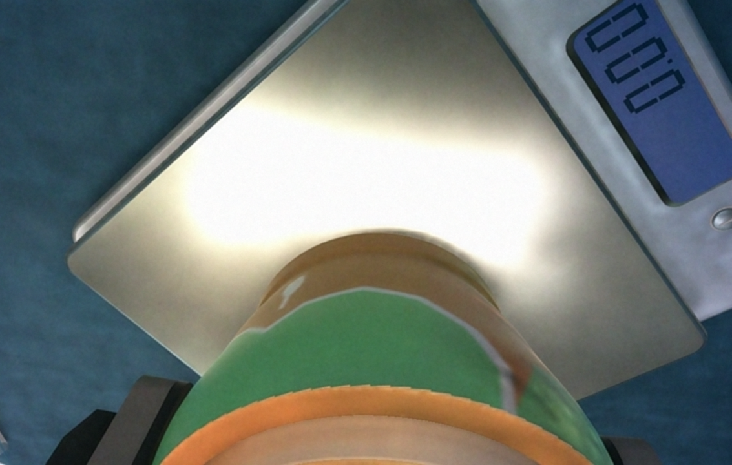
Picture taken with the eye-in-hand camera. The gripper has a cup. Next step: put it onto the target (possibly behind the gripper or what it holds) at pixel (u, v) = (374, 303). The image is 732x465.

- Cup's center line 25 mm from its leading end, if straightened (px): [373, 455]
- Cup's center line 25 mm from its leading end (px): [376, 442]
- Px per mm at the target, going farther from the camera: 3.7
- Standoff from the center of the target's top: 10.5 mm
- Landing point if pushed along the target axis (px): [377, 308]
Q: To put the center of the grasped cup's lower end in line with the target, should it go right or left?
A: Left
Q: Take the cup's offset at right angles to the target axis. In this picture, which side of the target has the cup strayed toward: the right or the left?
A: It has strayed toward the right.
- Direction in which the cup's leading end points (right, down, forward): [0.10, -0.42, 0.90]
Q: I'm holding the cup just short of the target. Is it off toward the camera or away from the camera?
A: It's off away from the camera.
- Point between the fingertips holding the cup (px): [377, 453]
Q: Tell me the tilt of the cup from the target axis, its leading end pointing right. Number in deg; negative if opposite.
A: -1
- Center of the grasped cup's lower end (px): [376, 342]
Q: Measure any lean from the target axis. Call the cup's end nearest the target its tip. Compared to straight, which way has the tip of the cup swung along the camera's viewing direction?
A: Away from the camera
